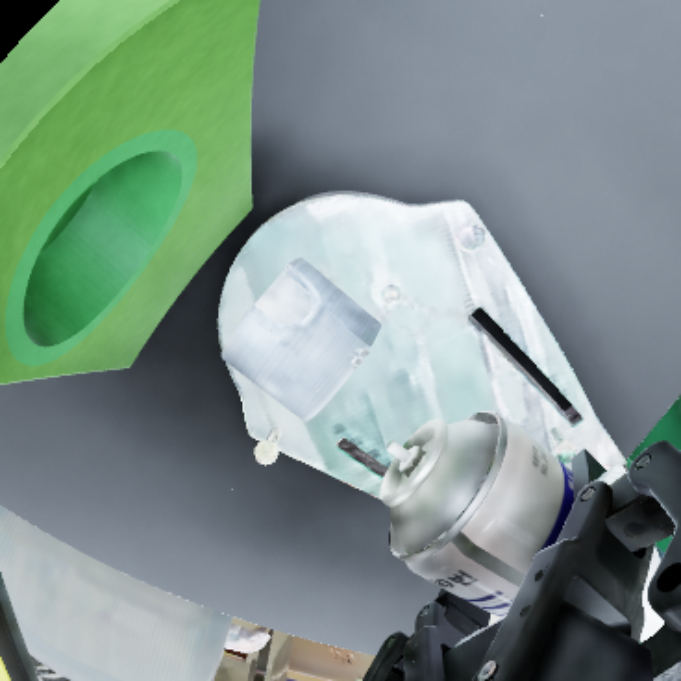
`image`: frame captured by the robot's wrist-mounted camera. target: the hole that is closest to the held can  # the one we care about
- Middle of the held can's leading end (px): [388, 444]
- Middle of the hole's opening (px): [105, 250]
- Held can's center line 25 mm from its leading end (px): [449, 487]
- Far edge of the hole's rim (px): [134, 272]
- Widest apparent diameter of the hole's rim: 235 px
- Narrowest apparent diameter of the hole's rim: 92 px
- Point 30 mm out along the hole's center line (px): [173, 308]
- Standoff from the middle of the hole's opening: 107.6 mm
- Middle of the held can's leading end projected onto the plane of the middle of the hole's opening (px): [119, 231]
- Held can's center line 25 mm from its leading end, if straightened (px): [444, 485]
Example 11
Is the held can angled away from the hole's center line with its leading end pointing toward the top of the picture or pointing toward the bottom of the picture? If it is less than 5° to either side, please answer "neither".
neither
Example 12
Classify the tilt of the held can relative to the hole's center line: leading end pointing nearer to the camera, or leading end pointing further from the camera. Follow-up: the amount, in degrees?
8° further
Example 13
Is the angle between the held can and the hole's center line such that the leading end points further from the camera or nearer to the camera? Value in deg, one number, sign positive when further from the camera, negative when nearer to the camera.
8
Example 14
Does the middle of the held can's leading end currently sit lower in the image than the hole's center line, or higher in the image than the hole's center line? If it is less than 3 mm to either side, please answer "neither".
Higher
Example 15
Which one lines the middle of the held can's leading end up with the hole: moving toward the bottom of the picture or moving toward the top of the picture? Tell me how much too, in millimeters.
6.7 mm down
